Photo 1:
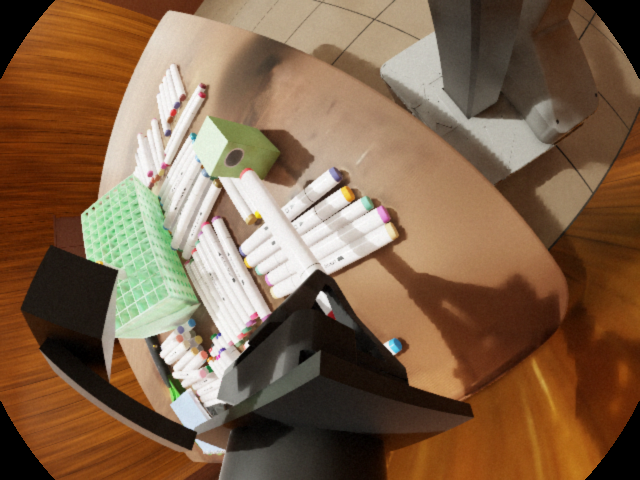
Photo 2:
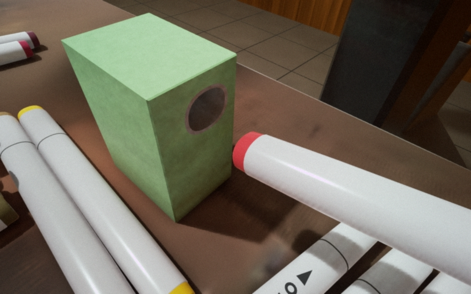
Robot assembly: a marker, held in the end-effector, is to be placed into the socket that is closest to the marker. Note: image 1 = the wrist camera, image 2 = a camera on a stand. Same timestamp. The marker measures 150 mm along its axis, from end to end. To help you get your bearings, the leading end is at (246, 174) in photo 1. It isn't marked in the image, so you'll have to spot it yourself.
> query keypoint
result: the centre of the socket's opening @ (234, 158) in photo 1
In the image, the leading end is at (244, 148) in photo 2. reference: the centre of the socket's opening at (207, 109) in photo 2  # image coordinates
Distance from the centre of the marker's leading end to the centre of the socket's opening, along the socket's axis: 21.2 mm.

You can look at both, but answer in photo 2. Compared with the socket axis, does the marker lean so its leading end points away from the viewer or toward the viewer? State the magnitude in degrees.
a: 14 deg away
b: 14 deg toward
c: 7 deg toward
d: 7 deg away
d
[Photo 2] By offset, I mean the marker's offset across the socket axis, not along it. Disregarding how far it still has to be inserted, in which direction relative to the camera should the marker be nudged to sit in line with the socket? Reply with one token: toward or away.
toward
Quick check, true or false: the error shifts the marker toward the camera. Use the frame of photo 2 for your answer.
False
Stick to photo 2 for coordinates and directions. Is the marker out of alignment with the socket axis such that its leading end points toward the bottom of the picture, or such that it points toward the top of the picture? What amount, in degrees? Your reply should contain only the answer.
9 deg down
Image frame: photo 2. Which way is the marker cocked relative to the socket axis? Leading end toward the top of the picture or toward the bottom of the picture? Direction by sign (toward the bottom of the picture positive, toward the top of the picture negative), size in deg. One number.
9
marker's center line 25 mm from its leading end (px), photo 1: (256, 189)
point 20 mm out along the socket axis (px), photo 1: (243, 170)
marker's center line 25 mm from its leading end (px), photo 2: (309, 177)
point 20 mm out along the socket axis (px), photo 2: (247, 134)
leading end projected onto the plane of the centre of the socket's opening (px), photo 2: (202, 121)
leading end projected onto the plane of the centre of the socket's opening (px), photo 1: (236, 160)
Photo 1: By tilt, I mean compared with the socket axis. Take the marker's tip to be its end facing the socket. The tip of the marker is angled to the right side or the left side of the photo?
It is angled to the right side.
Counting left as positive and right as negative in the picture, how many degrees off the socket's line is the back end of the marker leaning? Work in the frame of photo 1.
3°
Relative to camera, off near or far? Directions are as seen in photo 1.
Far
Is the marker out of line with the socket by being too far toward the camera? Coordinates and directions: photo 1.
No
